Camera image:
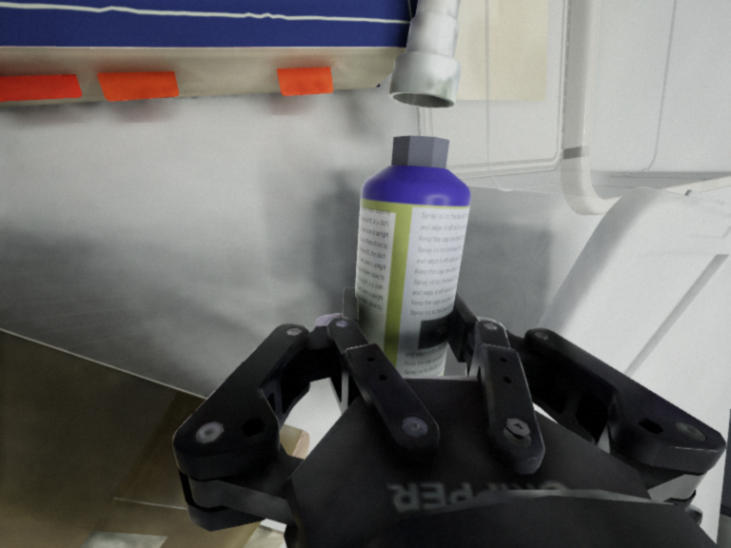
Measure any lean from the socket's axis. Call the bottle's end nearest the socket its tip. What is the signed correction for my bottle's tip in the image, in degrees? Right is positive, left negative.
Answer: 5°
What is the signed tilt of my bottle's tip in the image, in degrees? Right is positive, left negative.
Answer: -5°
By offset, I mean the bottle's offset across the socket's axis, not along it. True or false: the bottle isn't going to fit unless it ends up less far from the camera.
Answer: False
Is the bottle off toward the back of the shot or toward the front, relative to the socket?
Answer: Toward the front
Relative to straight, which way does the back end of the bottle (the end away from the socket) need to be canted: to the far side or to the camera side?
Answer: Far side
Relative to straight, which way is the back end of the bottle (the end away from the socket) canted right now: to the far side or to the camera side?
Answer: Camera side
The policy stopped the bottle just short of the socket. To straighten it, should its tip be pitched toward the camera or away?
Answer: Its tip should be pitched toward the camera.
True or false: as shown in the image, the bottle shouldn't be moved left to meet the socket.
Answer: False
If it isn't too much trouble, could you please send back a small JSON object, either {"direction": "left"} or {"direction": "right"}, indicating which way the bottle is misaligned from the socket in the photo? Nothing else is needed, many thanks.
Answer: {"direction": "right"}
